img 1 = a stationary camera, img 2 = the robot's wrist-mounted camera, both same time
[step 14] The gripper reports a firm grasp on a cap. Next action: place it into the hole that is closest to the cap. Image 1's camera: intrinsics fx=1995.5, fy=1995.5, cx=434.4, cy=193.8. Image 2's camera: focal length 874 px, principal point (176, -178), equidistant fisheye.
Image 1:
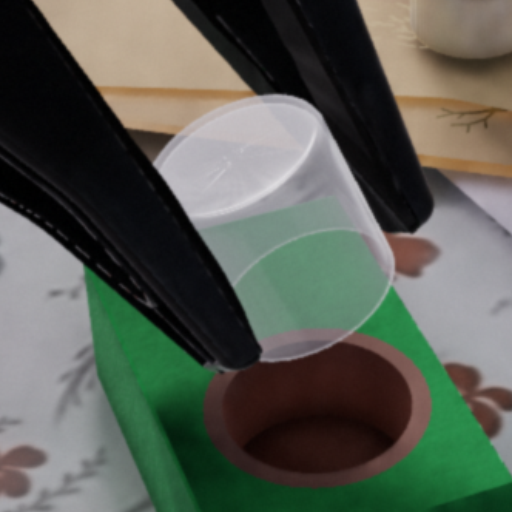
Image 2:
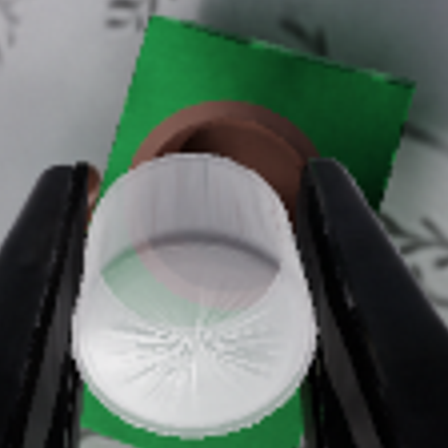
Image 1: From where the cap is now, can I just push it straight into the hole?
No. Tilt the cap's tail end 20 degrees right, pivoting on its leading end. Move the cap 1.0 mm right and 2.0 mm toward the camera. Then guide it straight in.
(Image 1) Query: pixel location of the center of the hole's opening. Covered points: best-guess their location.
(317, 404)
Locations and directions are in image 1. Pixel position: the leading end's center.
(305, 292)
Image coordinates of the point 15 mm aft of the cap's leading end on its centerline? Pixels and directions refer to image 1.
(263, 212)
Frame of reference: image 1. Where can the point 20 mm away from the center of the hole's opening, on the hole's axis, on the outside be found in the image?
(313, 297)
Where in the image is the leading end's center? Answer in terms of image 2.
(189, 246)
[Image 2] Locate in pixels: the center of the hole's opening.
(225, 206)
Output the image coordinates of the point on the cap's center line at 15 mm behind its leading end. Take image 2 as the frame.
(192, 300)
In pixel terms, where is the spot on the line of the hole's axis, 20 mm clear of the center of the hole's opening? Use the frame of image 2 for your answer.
(190, 231)
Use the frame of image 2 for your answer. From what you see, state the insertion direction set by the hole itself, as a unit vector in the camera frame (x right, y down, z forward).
[0.28, 0.26, 0.93]
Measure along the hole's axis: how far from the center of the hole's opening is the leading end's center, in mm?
19.3 mm
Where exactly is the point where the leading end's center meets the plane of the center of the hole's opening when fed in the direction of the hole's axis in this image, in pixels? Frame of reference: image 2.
(223, 220)
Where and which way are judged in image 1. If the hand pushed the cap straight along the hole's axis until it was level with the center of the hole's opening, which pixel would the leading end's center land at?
(309, 395)
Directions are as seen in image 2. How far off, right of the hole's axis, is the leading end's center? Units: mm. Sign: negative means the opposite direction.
-0.3
